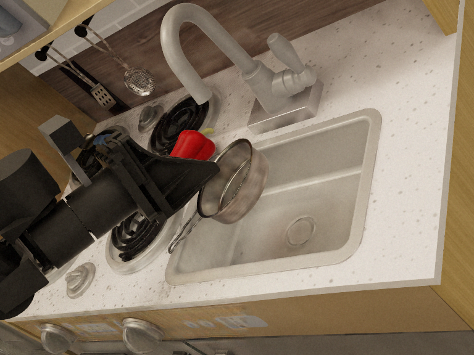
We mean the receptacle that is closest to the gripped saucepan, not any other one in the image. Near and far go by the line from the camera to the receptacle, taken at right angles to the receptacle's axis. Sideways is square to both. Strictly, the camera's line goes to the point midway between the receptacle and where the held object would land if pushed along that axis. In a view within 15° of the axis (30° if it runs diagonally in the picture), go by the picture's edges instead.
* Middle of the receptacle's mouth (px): (266, 198)
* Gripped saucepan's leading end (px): (244, 189)
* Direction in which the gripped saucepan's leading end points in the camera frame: [0.78, 0.47, 0.41]
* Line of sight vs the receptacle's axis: 53.6 deg
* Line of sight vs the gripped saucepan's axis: 64.5 deg
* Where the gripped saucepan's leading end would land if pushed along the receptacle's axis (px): (253, 198)
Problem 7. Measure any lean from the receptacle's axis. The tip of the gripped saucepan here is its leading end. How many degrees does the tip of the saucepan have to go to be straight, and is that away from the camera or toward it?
8.5°, away from the camera
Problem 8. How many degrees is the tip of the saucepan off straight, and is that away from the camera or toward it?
8.5°, toward the camera
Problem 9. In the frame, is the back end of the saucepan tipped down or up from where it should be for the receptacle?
down
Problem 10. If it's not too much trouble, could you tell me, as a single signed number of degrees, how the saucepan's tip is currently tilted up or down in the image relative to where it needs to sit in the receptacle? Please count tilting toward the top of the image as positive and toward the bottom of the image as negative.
+9.6°
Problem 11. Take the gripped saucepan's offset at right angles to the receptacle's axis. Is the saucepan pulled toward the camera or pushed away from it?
pushed
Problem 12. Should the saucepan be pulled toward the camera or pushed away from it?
pulled
